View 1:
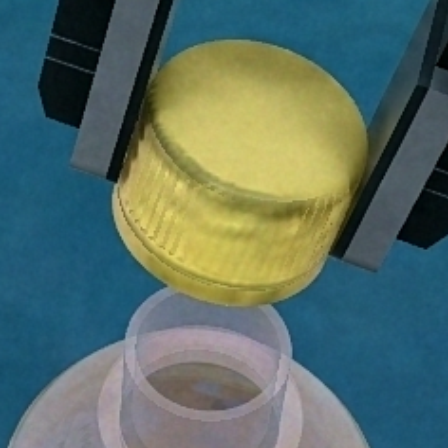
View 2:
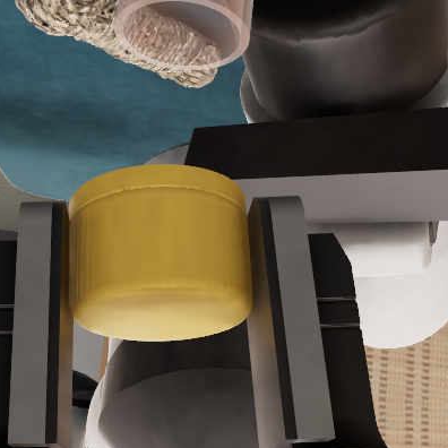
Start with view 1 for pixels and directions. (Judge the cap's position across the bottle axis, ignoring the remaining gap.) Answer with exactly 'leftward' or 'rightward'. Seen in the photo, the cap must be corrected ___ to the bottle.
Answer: rightward
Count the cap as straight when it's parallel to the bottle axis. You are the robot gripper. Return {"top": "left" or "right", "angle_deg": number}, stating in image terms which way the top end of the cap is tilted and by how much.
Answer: {"top": "right", "angle_deg": 9}
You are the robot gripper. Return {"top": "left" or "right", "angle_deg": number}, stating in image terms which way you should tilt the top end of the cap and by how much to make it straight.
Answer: {"top": "left", "angle_deg": 9}
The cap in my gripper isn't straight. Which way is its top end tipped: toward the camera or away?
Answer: Away from the camera.
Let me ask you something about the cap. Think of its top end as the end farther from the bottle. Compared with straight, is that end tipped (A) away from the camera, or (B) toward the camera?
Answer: A
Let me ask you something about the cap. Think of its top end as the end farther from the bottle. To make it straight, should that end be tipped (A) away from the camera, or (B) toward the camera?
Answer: B
